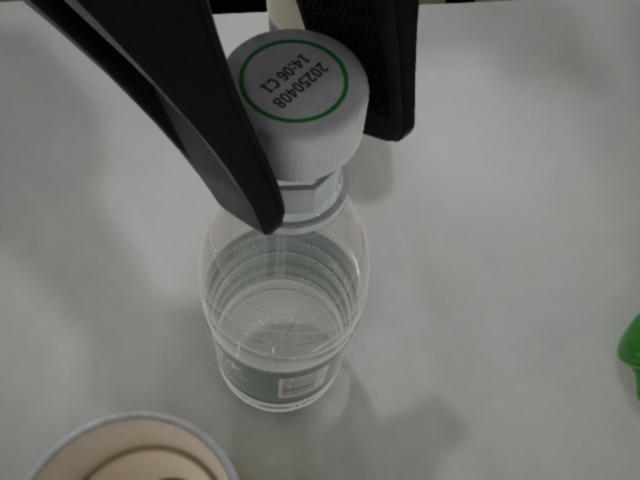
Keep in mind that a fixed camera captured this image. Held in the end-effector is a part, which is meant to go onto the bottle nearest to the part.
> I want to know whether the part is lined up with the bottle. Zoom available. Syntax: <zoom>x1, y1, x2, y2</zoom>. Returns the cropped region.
<zoom>190, 20, 460, 290</zoom>
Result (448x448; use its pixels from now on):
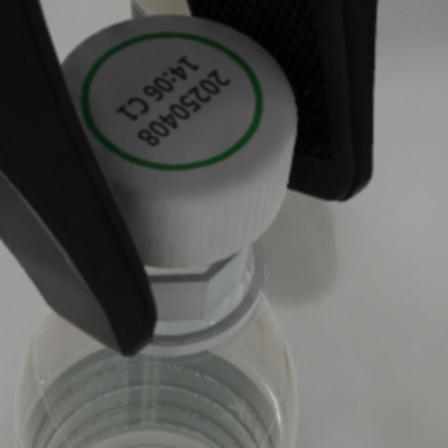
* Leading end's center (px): (170, 173)
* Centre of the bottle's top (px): (169, 211)
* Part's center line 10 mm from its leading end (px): (171, 122)
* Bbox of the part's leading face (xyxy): [53, 86, 286, 271]
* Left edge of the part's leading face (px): (53, 167)
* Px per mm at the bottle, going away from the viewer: 5.5
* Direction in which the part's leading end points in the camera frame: [-0.06, 0.47, 0.88]
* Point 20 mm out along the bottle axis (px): (174, 118)
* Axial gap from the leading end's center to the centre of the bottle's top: 13 mm
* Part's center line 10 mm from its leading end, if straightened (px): (173, 122)
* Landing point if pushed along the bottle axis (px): (167, 231)
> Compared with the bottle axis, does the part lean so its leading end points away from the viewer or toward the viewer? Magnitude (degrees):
0°
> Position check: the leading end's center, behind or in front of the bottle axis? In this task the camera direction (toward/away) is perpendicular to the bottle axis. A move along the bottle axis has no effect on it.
In front
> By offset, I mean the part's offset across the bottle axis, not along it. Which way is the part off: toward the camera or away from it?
Toward the camera, 4 mm.
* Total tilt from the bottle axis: 1°
